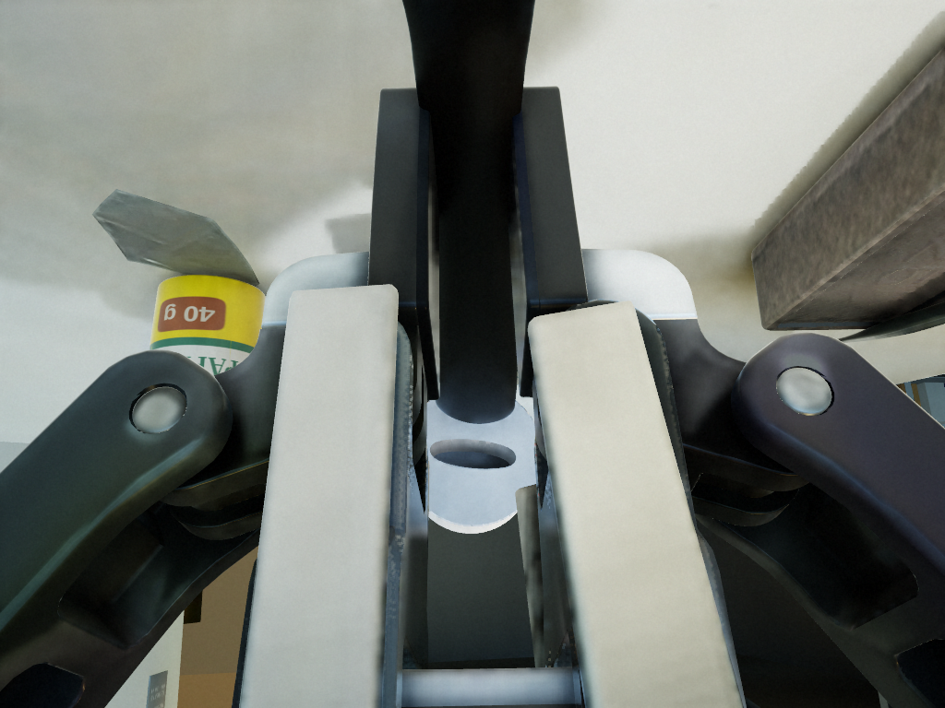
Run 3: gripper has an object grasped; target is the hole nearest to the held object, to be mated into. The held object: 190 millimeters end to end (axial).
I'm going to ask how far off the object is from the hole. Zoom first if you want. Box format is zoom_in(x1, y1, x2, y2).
zoom_in(330, 250, 630, 550)
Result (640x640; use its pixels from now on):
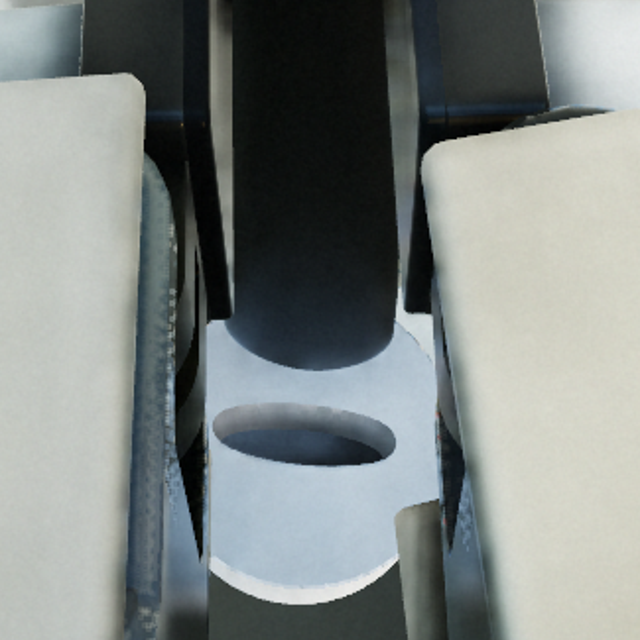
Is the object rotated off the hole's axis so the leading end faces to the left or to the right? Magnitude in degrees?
Right, 1 deg
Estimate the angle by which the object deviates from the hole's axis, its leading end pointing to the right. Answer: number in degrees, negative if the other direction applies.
1
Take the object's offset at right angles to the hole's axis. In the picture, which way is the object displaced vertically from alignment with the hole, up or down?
Up
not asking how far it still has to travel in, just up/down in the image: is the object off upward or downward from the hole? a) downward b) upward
b
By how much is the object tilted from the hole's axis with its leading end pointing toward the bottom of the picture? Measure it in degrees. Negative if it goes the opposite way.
11
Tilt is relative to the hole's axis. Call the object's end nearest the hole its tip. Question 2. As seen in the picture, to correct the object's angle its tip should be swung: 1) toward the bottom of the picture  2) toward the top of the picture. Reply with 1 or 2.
2
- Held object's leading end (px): (307, 362)
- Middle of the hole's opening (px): (304, 434)
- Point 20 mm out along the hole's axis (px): (308, 405)
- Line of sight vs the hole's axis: 9 deg
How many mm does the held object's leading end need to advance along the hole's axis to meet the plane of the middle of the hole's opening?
Can't tell exactly from nearly end-on: roughly 1 to 22 mm. A look from the side would help.
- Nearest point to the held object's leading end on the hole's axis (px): (306, 416)
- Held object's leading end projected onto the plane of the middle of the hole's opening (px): (304, 383)
